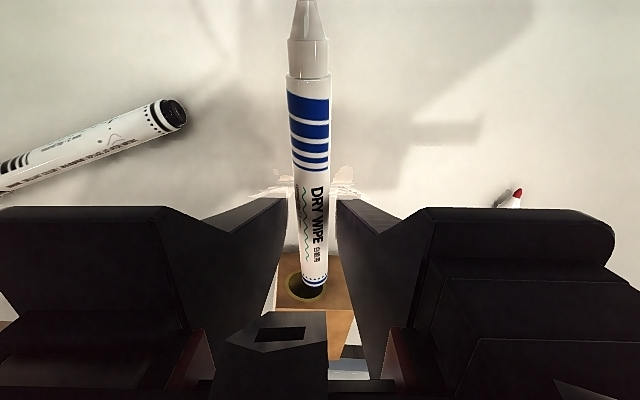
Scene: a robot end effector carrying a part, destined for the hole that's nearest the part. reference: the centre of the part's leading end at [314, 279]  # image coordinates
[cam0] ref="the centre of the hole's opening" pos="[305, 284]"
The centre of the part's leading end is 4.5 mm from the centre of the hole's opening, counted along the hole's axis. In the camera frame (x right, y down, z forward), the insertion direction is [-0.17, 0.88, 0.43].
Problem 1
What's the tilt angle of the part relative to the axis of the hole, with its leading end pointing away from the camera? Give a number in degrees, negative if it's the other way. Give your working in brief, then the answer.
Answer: If it were straight, the part would be seen about 46° from end-on
It's seen about 33° from end-on
Its tail end leans 46 - 33 = 13° toward the camera, so its leading end points away from the camera
So: 13
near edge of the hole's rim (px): [302, 298]
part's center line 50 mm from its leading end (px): [312, 219]
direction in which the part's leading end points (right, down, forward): [0.00, 0.78, 0.63]
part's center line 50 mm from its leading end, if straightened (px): [330, 207]
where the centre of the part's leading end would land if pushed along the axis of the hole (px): [313, 284]
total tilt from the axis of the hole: 16 degrees
